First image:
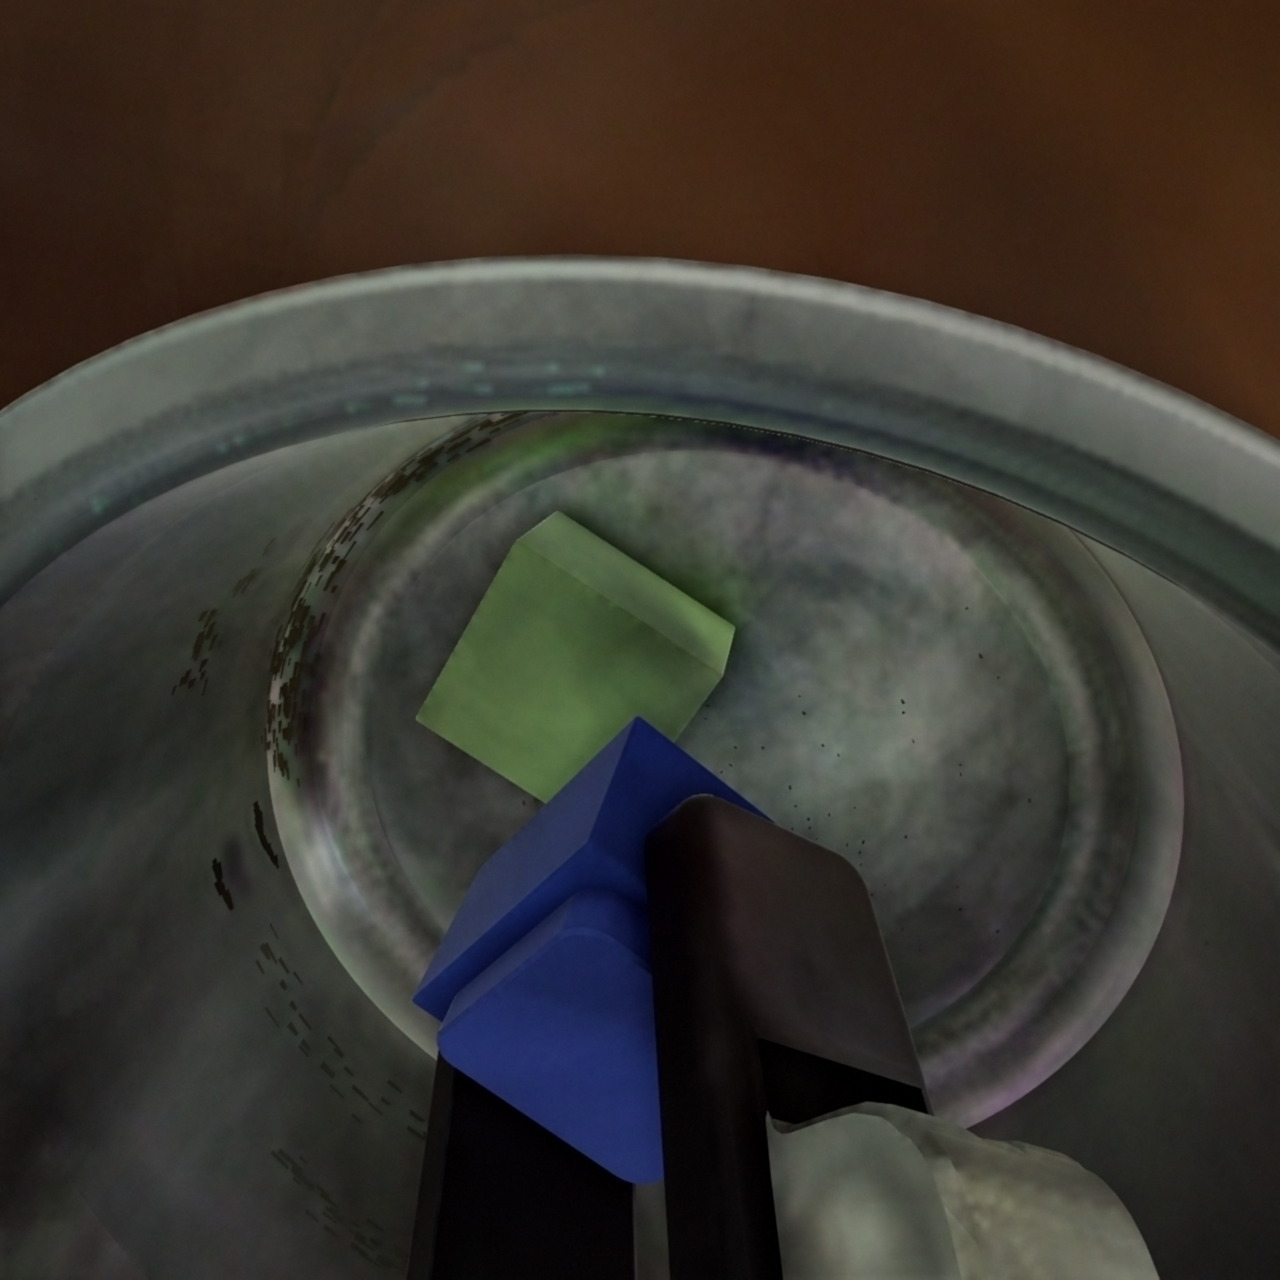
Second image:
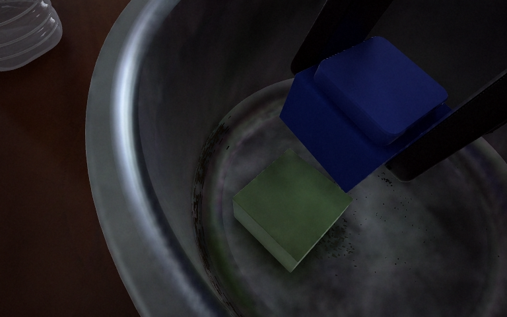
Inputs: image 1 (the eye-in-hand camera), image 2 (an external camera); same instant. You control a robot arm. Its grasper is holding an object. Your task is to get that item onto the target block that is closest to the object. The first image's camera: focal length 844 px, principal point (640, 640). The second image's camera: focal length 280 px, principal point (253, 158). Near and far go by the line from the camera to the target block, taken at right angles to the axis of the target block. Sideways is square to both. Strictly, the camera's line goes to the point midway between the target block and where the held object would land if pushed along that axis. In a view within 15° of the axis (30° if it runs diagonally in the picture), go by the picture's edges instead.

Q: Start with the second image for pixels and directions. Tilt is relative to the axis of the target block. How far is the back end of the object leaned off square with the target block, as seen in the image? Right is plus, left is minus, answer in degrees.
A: 8.2°

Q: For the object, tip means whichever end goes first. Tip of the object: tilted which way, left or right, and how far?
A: 8.2° to the left

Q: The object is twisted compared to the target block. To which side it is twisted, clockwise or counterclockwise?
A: Clockwise

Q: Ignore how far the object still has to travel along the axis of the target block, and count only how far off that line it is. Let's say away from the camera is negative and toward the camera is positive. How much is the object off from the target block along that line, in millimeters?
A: -19.4 mm

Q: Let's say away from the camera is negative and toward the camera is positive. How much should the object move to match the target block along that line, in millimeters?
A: +19.4 mm

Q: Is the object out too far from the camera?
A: Yes

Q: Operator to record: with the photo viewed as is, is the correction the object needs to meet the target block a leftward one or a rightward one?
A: Leftward

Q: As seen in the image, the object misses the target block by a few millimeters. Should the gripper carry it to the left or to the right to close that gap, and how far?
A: To the left, 6.9 mm

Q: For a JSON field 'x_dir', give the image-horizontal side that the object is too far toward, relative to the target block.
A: right
